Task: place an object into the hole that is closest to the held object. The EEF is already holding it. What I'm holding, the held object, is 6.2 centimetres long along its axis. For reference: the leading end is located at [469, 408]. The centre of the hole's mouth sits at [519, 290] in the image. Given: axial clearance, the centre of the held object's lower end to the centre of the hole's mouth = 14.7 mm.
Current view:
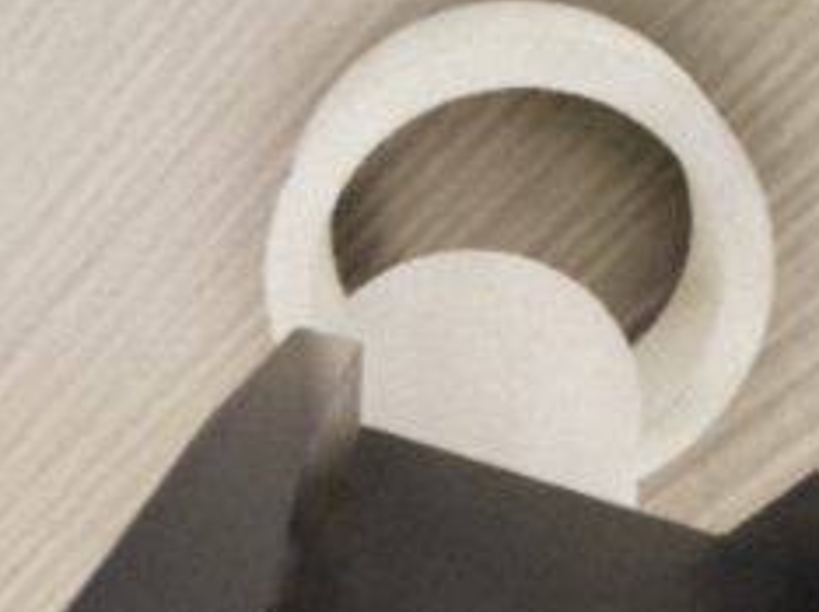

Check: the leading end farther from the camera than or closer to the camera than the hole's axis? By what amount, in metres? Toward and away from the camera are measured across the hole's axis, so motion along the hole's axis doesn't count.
0.0030 m farther

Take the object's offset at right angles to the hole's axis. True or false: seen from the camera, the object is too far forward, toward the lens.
False
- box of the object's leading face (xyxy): [300, 247, 638, 554]
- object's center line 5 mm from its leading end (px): [472, 439]
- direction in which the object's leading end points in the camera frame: [0.00, -0.39, 0.92]
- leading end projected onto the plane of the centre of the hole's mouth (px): [466, 330]
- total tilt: 1°
